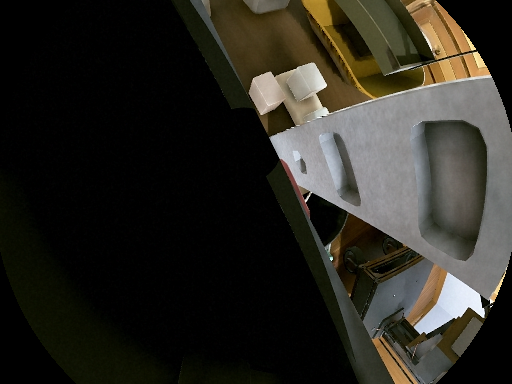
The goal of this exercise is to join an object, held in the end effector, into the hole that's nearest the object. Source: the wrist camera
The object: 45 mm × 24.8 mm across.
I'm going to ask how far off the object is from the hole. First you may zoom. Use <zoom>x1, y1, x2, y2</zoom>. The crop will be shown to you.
<zoom>240, 100, 370, 230</zoom>
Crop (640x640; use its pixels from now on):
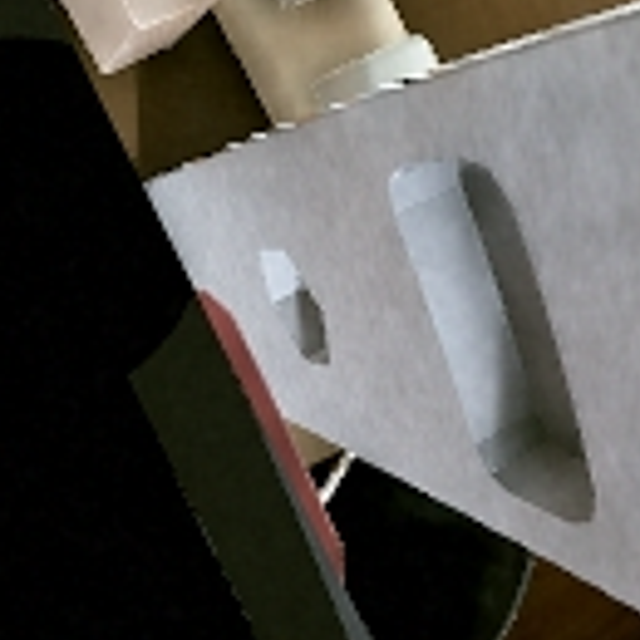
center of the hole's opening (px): (492, 343)
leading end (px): (275, 428)
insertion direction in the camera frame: [0.90, -0.44, 0.02]
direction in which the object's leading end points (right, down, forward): [0.88, -0.47, 0.01]
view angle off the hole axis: 62 deg
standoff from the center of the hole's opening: 28.6 mm
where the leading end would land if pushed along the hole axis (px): (450, 337)

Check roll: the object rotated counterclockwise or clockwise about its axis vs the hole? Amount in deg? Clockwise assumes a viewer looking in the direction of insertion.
counterclockwise, 5 deg

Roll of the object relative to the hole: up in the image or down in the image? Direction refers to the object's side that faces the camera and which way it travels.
up

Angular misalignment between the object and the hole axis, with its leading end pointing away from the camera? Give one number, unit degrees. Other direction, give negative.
-1

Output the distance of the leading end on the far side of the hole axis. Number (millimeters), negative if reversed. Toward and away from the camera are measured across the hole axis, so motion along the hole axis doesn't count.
10.5

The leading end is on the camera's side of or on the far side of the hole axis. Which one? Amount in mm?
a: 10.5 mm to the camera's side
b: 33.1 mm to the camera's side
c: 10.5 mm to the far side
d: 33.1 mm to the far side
c
